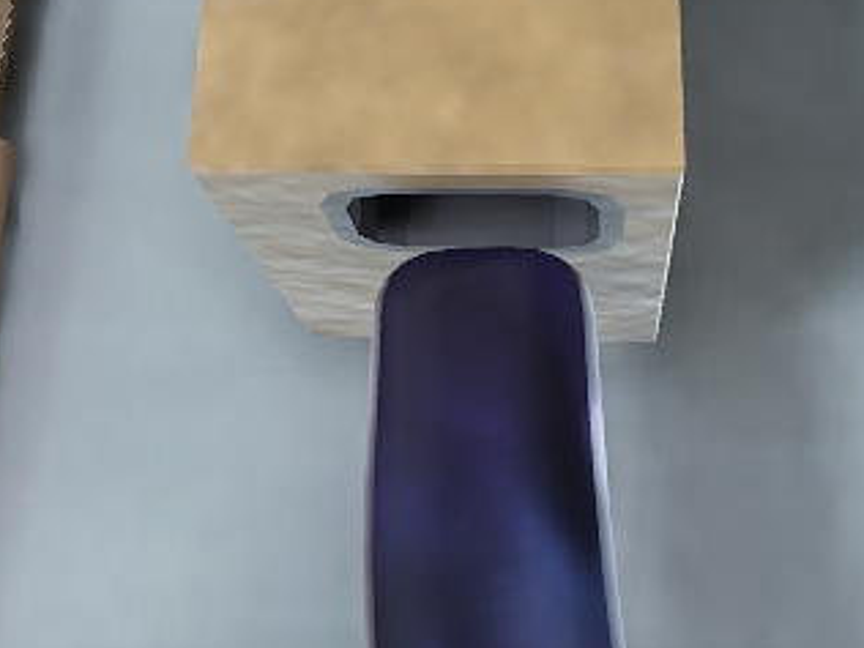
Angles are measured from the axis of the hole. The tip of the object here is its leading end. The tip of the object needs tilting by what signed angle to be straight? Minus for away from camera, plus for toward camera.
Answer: +7°
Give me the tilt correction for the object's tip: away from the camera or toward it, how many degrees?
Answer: Toward the camera, 7°
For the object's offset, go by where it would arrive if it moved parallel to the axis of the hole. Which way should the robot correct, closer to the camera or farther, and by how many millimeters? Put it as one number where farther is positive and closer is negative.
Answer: -3.3 mm
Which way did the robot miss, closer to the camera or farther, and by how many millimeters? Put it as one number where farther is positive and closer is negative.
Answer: +3.3 mm
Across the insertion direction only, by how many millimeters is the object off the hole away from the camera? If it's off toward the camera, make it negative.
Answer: +3.3 mm
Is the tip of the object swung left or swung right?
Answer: It's swung left.
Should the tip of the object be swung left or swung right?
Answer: It should be swung right.
